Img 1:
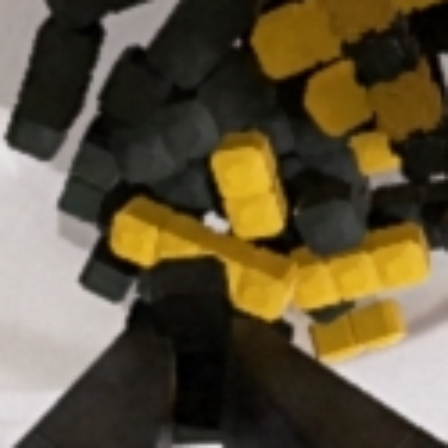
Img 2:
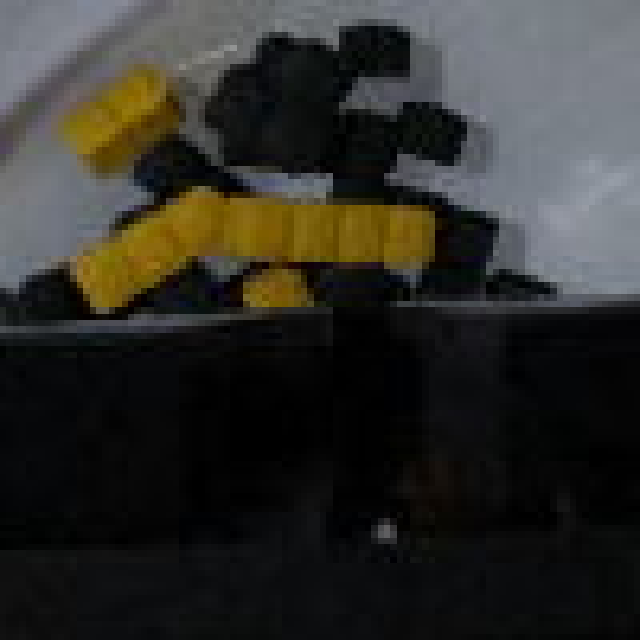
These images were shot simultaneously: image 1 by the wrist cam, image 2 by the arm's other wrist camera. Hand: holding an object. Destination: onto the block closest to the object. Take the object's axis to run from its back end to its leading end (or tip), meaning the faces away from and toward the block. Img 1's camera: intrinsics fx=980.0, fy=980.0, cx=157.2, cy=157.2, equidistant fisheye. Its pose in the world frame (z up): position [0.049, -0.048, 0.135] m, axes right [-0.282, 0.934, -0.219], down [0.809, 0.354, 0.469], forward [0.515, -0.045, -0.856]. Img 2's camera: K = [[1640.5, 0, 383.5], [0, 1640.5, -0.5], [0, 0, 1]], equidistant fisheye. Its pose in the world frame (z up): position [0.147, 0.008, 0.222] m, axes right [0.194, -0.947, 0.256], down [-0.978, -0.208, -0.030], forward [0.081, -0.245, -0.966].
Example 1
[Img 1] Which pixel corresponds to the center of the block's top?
(246, 197)
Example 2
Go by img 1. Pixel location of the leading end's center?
(190, 336)
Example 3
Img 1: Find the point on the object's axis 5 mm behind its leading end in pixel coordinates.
(193, 365)
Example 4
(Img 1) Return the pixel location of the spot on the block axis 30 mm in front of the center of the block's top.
(208, 327)
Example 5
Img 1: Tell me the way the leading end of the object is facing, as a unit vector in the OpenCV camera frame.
[-0.04, -0.51, 0.86]
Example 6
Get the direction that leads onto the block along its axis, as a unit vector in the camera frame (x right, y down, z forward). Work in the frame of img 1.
[0.22, -0.47, 0.86]
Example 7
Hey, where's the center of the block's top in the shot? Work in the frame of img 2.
(294, 327)
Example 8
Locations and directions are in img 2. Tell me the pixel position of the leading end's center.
(368, 366)
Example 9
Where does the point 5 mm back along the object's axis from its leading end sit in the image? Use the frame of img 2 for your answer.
(367, 374)
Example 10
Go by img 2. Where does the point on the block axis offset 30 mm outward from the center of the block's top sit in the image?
(349, 371)
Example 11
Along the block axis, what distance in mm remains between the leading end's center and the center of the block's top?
31.2 mm
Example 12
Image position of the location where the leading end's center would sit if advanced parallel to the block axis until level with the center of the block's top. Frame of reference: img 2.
(308, 321)
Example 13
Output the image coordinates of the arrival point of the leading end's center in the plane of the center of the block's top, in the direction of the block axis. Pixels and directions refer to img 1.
(233, 199)
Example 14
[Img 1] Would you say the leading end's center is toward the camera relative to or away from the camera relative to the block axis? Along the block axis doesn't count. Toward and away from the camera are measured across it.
Away
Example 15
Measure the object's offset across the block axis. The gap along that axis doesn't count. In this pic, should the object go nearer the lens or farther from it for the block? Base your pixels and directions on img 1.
Nearer
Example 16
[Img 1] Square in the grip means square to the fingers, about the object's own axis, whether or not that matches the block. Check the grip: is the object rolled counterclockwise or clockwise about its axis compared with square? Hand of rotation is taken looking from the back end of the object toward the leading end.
Counterclockwise
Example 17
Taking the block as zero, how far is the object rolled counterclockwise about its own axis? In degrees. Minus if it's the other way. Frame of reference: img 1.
-15
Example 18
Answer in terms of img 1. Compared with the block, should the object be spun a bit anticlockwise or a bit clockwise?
anticlockwise
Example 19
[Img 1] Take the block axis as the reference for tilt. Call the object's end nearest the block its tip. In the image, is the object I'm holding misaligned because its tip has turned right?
No
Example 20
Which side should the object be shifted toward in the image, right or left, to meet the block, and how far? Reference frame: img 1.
Right, 1.7 mm
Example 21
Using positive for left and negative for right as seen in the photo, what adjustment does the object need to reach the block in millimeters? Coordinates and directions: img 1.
-1.7 mm
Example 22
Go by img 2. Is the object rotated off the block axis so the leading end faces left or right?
Right
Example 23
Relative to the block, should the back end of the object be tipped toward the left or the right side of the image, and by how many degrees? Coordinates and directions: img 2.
Toward the right side, 15 degrees
